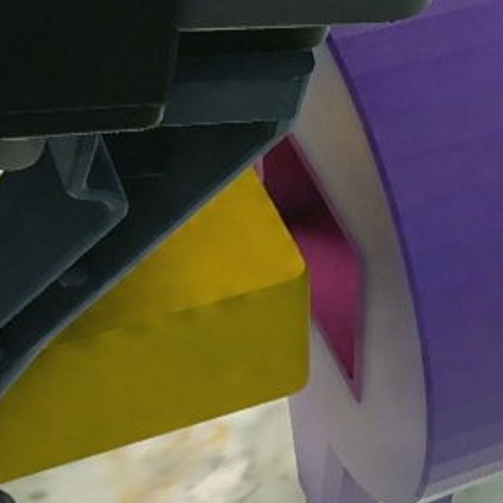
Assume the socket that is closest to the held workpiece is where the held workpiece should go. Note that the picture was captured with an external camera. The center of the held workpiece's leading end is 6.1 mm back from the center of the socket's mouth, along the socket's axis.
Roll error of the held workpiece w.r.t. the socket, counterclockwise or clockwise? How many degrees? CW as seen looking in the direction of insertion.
1 degree counterclockwise
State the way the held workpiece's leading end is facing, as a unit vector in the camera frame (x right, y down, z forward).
[0.90, -0.29, 0.32]
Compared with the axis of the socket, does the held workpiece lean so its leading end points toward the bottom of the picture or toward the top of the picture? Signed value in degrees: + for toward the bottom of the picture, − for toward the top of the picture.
1
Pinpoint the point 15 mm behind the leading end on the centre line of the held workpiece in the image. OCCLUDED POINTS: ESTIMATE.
[157, 286]
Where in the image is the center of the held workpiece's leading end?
[272, 254]
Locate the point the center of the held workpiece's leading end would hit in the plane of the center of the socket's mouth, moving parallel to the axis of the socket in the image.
[317, 242]
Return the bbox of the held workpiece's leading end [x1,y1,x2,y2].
[229, 116, 315, 391]
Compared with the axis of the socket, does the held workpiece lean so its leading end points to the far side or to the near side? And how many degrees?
1 degree to the far side
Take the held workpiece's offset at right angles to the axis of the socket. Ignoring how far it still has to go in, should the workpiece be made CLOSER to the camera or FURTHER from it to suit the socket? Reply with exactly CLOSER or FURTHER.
FURTHER
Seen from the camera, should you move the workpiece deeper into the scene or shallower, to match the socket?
Deeper
